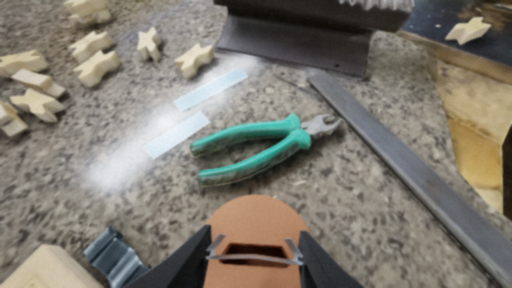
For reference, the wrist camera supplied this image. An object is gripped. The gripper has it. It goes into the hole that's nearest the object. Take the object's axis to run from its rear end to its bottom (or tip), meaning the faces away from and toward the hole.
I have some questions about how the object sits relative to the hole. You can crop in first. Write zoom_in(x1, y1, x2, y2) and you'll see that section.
zoom_in(200, 148, 340, 288)
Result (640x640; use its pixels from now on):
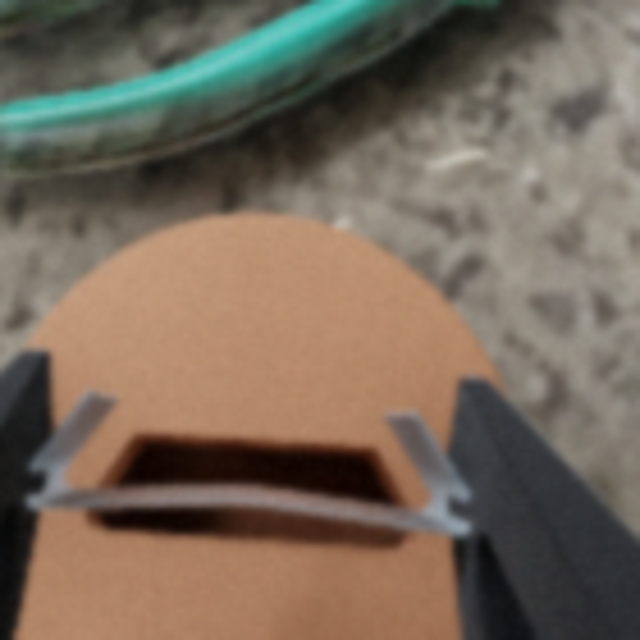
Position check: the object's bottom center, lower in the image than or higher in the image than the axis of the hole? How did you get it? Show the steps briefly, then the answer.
Bottom at x=248, y=454, hole at x=252, y=488
Gap along the axis ≈ 24.9 mm
Pushed straight in, it lands at x=252, y=468
Its miss has a component of 20.2 px toward the top of the picture
Scale that way ≈ 7.7 px/mm
Offset = 20.2 / 7.7 = 2.6 mm
Answer: Higher
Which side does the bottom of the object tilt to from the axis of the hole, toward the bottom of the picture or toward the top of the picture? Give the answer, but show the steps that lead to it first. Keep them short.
Bottom at x=248, y=454
20 mm back along its center line: x=249, y=459
If it were straight, that would be at x=244, y=439
The difference has a component of 20.3 px toward the bottom of the picture
At about 10.49 px/mm, that's 20.3 / 10.49 = 1.9 mm
Its rear end leans asin(1.9 / 20) = 5° that way, so its bottom points toward the top of the picture
Answer: Up
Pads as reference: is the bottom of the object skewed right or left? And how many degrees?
0 degrees
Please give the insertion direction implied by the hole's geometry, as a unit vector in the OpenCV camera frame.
[0.01, 0.51, 0.86]
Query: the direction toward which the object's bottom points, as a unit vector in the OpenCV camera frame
[-0.01, 0.43, 0.90]
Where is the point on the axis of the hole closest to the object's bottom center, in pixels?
x=248, y=478
